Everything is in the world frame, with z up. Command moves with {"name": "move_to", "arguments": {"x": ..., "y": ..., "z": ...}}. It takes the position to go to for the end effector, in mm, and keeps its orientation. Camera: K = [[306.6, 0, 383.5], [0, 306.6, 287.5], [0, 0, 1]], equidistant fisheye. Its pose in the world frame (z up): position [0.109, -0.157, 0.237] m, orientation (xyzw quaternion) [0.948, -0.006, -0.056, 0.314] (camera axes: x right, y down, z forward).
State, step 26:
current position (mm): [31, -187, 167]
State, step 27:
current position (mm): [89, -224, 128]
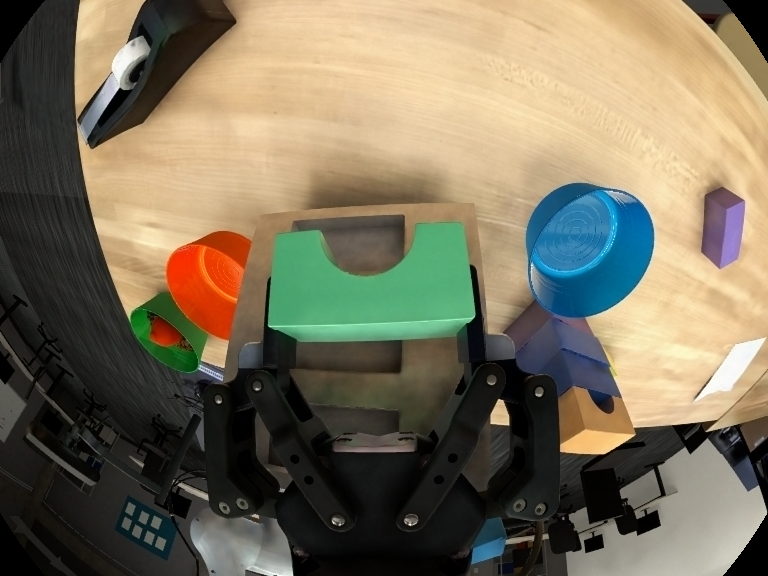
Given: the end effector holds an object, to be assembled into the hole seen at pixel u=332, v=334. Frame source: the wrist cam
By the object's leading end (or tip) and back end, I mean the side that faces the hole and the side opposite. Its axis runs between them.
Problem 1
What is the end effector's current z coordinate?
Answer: 128
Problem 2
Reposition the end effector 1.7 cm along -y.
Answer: {"name": "move_to", "arguments": {"x": 89, "y": -241, "z": 128}}
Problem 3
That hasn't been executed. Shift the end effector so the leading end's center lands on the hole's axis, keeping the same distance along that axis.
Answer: {"name": "move_to", "arguments": {"x": 62, "y": -231, "z": 138}}
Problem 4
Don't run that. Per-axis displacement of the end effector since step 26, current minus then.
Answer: [58, -37, -39]
